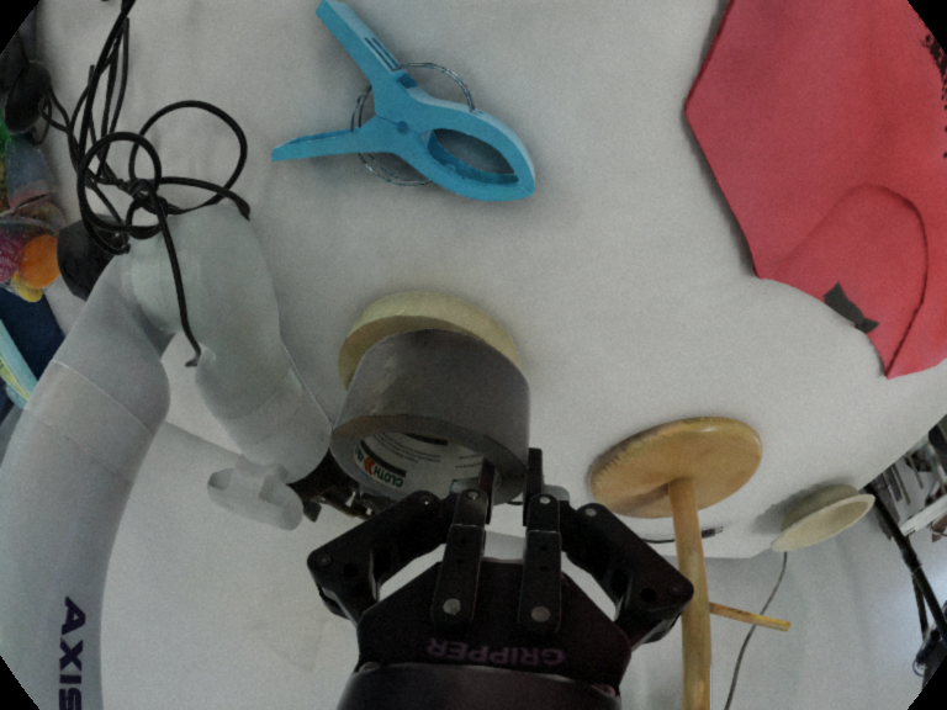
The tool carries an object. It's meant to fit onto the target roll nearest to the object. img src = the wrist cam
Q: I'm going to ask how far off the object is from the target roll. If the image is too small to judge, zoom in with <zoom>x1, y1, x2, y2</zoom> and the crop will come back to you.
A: <zoom>250, 170, 660, 580</zoom>
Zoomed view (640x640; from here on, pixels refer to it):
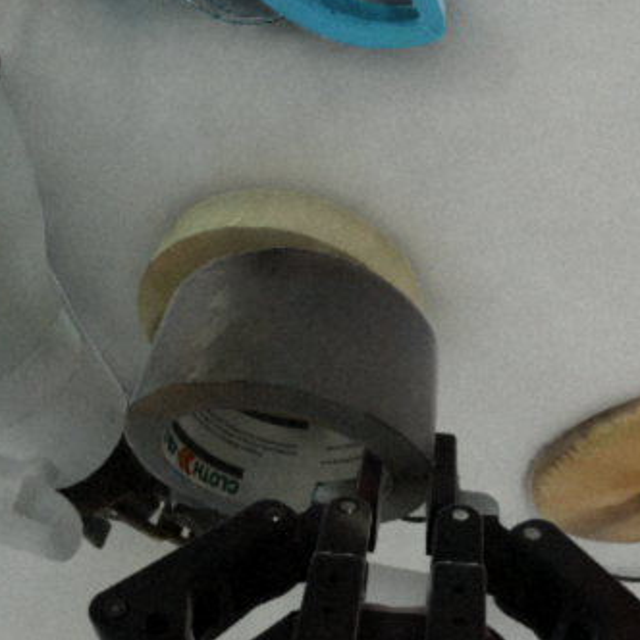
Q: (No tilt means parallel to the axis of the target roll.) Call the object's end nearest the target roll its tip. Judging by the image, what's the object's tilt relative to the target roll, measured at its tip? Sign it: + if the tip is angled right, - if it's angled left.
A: -2°
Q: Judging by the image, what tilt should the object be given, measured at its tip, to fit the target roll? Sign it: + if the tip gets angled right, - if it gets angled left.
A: 2°
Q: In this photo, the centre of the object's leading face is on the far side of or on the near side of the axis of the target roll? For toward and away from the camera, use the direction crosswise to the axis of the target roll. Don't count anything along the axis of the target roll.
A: Near side
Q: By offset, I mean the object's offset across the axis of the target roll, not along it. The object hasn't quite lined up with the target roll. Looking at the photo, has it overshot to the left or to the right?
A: It has overshot to the right.
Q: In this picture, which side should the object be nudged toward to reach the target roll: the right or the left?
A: It should be nudged toward the left.
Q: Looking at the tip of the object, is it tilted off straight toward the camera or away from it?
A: Toward
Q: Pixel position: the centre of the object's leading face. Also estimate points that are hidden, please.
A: [299, 349]
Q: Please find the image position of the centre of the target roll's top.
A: [273, 344]
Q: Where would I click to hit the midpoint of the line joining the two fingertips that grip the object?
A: [411, 457]
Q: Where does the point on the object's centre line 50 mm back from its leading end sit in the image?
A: [274, 470]
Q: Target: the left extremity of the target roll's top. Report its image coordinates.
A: [135, 303]
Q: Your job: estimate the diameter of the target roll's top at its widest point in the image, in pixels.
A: 289 px
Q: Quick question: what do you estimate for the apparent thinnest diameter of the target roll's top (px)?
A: 190 px
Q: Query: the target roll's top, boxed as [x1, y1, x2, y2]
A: [136, 226, 419, 427]
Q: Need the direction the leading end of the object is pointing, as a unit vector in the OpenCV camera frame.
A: [0.12, -0.72, 0.68]
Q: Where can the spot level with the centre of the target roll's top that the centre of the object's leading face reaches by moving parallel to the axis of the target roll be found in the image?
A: [305, 327]
